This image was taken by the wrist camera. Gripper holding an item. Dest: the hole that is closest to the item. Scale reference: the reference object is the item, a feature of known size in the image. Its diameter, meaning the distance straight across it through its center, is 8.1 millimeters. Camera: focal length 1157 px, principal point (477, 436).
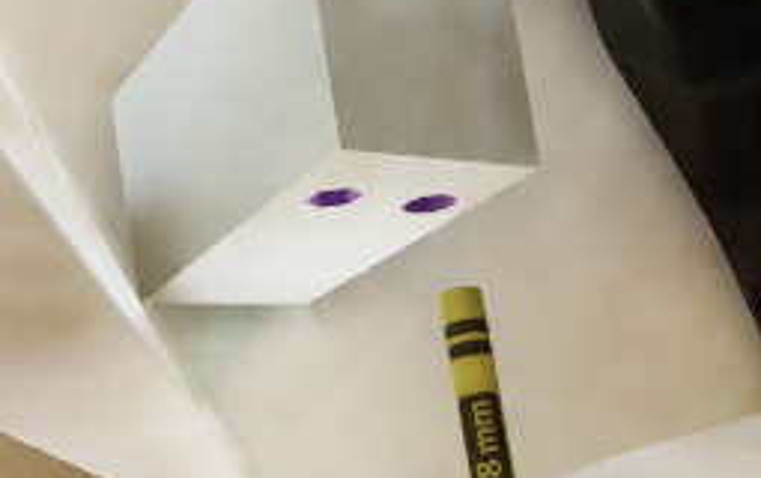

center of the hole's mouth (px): (429, 204)
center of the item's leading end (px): (459, 292)
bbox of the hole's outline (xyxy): [403, 195, 455, 213]
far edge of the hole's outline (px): (431, 212)
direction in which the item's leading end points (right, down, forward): [-0.17, -0.97, 0.17]
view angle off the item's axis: 73.3°
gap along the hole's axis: 17 mm
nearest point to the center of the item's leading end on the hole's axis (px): (444, 294)
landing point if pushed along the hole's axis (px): (445, 203)
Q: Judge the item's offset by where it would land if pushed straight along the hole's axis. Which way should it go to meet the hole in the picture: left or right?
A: Left
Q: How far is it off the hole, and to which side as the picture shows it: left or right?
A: 3 mm to the right
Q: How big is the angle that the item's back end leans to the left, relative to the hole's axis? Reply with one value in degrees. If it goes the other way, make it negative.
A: -0.5
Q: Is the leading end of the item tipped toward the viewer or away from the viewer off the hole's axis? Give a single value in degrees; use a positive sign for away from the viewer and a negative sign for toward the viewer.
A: 3.5
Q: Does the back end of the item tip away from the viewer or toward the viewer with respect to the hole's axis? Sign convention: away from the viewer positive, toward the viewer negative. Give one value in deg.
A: -3.5
